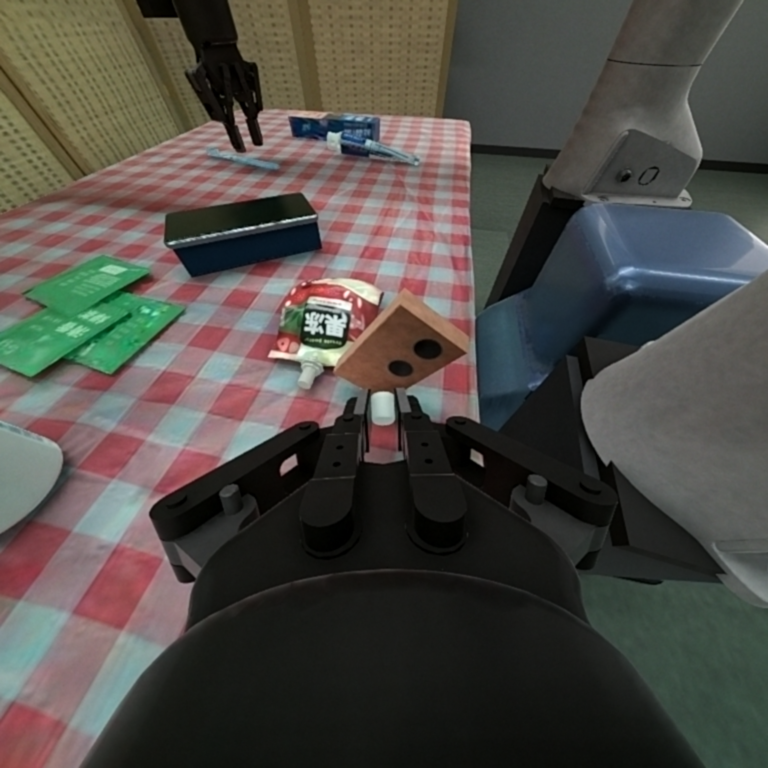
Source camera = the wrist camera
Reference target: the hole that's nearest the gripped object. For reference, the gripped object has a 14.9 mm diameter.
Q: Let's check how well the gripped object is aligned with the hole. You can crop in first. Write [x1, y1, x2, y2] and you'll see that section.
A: [330, 330, 430, 430]
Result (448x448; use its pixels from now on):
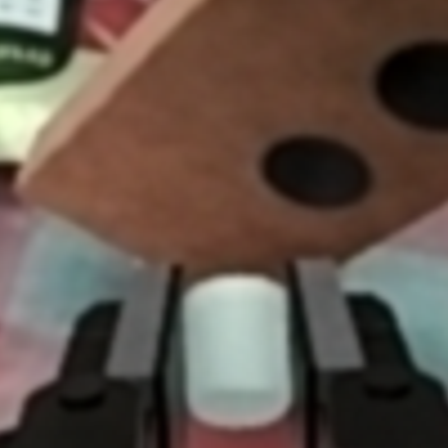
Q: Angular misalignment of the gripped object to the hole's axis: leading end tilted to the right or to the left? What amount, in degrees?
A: Left, 13°
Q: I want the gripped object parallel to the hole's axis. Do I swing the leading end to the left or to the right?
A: Right
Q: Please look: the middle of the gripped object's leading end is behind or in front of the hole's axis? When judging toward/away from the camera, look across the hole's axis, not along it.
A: Behind
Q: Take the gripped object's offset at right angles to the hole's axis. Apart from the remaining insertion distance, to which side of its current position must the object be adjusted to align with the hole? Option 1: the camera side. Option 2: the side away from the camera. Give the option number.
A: 1
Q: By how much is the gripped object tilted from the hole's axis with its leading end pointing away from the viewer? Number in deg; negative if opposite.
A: -2
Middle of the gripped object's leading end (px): (237, 302)
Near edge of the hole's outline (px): (324, 140)
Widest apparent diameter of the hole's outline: 108 px
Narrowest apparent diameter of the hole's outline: 67 px
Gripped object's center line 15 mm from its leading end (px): (239, 402)
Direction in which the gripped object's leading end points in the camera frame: [-0.02, -0.86, 0.52]
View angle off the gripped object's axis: 62°
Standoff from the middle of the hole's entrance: 22 mm
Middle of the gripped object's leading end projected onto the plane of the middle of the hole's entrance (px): (266, 179)
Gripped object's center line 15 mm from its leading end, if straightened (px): (213, 396)
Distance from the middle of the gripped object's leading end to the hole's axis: 8 mm
